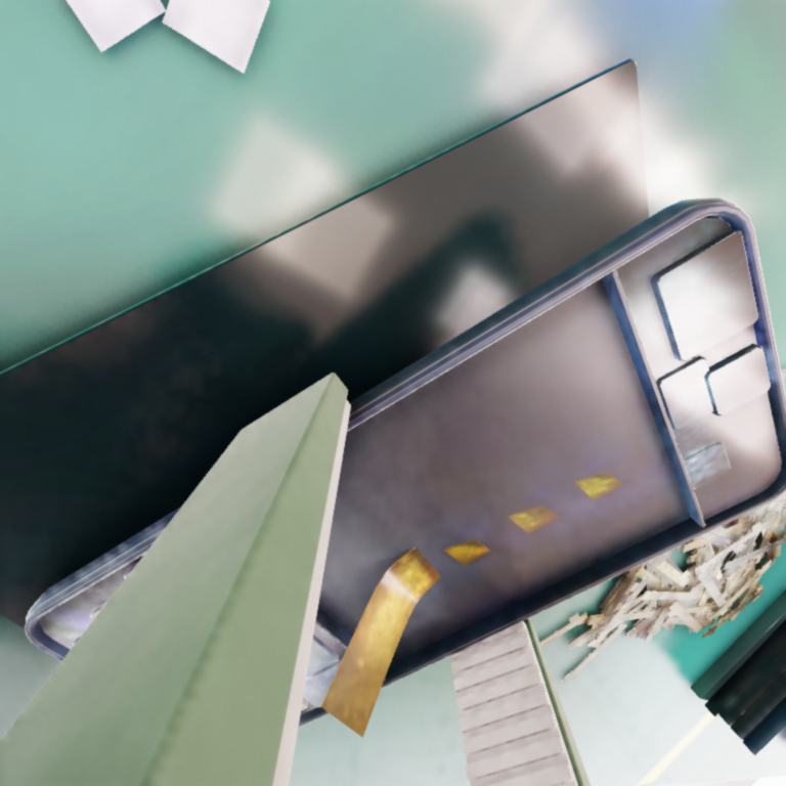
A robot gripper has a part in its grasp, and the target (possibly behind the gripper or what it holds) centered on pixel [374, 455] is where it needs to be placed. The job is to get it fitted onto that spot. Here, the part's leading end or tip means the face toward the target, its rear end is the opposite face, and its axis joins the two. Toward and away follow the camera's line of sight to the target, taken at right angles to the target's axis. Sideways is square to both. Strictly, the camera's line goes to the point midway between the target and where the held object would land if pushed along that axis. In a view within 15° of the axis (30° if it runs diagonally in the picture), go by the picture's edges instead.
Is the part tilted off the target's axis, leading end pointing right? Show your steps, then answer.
Leading end at [408, 534]
20 mm back along its center line: [420, 608]
If it were straight, that would be at [441, 603]
The difference has a component of 21.1 px left
At about 5.11 px/mm, that's 21.1 / 5.11 = 4.1 mm
Its rear end leans asin(4.1 / 20) = 12° that way, so its leading end points right
So: Yes
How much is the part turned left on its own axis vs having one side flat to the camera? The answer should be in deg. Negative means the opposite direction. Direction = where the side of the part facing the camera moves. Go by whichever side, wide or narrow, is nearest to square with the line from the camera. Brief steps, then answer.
Across its leading end, its midline runs from [146, 675] to [750, 348]
Square to the camera, that would run from [58, 595] to [746, 475]
So it's rolled about 24° left
So: 24
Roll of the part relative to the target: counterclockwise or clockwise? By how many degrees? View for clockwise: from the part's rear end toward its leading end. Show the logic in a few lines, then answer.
Across its leading end, its midline runs from [146, 675] to [750, 348]
Matched to the target, that would run from [114, 653] to [756, 393]
So it's rolled about 8° counterclockwise
So: Counterclockwise, 8°
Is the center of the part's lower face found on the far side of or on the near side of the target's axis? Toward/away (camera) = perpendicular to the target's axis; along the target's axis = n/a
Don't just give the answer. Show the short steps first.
Leading end at [408, 534], target at [374, 455]
Gap along the axis ≈ 21.7 mm
Pushed straight on, it lands at [383, 482]
Its miss has a component of 27.9 px to the far side
Scale that way ≈ 2.83 px/mm
Offset = 27.9 / 2.83 = 9.9 mm
So: Far side
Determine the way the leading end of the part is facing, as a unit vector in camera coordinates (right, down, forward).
[-0.09, -0.41, 0.91]
